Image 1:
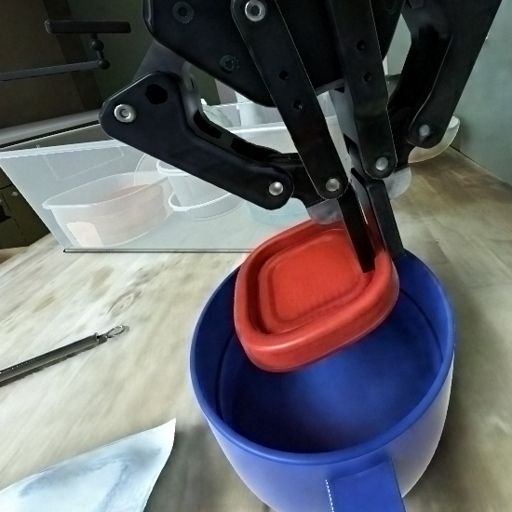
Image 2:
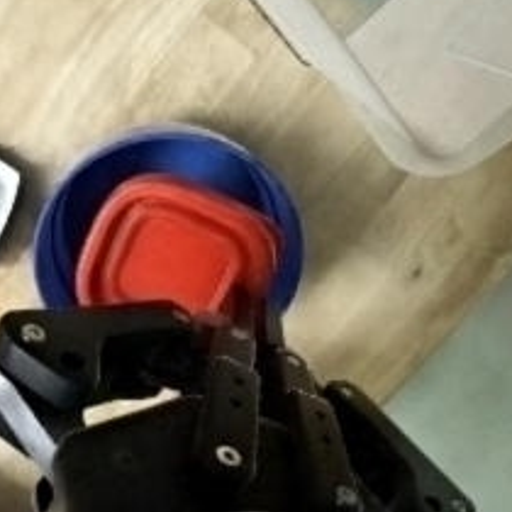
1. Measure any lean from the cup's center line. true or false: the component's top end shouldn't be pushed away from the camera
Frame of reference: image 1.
false
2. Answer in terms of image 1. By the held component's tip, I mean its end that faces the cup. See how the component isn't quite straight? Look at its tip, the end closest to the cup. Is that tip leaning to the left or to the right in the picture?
Right
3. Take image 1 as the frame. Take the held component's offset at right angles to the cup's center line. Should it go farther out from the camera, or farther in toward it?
Farther in toward the camera, 5 mm.
